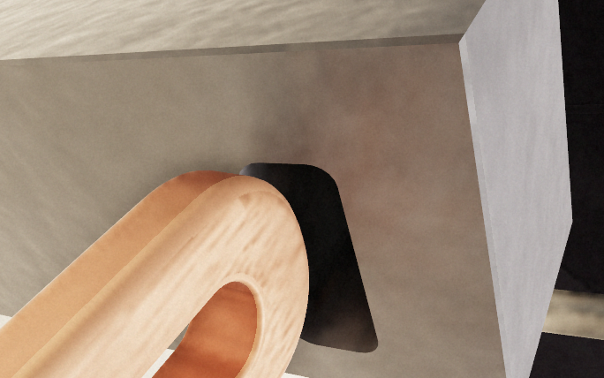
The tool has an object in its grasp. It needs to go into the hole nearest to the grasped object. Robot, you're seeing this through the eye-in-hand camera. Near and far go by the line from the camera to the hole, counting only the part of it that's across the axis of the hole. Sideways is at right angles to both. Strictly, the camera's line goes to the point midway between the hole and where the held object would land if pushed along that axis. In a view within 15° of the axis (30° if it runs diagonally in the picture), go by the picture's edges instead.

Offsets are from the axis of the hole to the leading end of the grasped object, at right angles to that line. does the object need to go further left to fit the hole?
no

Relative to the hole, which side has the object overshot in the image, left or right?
Left

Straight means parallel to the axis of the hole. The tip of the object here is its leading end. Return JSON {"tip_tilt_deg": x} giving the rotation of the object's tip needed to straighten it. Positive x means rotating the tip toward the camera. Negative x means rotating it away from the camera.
{"tip_tilt_deg": -4}

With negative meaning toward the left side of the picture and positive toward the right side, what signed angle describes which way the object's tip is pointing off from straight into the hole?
+4°

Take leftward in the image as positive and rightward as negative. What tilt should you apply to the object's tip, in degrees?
4°

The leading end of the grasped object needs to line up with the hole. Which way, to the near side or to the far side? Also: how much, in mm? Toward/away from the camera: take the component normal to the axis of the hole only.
far side, 4.6 mm

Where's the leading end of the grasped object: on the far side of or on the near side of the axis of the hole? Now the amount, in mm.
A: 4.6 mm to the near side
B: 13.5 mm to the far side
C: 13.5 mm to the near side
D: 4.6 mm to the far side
A

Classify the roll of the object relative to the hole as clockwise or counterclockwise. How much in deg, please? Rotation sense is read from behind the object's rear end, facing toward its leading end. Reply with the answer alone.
clockwise, 1°
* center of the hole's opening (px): [309, 263]
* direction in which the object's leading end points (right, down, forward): [0.52, -0.57, 0.64]
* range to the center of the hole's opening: 8.5 cm
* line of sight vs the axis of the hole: 50°
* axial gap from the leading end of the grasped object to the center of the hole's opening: 2.1 mm
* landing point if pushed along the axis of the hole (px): [283, 212]
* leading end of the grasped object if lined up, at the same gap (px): [301, 275]
